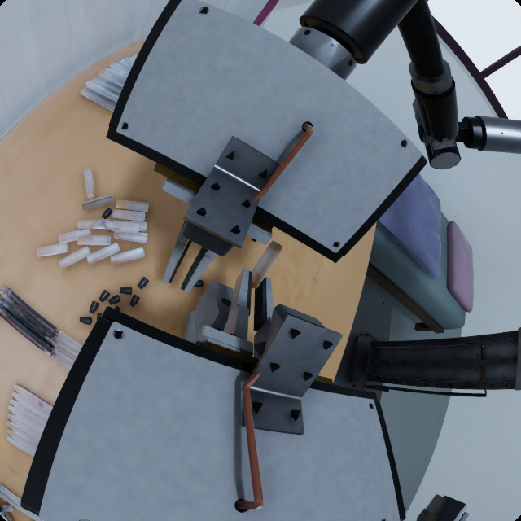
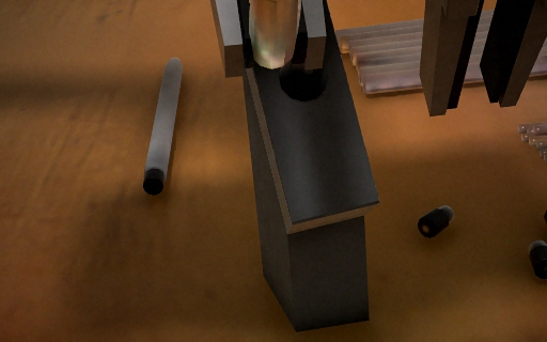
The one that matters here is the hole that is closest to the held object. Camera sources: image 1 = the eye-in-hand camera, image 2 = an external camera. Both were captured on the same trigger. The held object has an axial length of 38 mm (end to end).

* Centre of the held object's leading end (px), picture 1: [251, 285]
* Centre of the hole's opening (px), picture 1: [227, 302]
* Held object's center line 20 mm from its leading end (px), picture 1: [264, 264]
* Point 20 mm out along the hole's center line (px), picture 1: [240, 282]
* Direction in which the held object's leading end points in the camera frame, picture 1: [-0.51, 0.81, 0.29]
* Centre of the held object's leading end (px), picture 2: [272, 49]
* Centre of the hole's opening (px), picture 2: [303, 76]
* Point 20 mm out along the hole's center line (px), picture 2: [307, 57]
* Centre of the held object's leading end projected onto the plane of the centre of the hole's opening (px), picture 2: [270, 71]
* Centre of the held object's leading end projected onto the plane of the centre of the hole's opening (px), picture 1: [237, 308]

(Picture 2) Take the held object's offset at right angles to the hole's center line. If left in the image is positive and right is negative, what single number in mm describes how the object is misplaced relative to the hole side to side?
+8.4 mm

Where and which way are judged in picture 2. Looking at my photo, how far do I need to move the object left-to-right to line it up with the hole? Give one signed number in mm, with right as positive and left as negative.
+8.4 mm

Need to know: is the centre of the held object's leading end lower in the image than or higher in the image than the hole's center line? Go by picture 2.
Higher

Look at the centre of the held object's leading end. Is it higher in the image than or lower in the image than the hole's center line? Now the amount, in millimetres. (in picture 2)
1.3 mm higher

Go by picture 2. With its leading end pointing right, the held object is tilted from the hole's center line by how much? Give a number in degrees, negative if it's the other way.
-1

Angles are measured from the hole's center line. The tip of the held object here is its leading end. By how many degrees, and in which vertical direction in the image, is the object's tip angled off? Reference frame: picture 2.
7° down

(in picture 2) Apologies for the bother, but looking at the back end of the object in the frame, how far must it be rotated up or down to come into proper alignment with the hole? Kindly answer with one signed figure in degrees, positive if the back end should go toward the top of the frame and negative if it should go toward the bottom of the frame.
-7°

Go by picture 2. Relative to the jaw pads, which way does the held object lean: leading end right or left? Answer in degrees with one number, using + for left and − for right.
-1
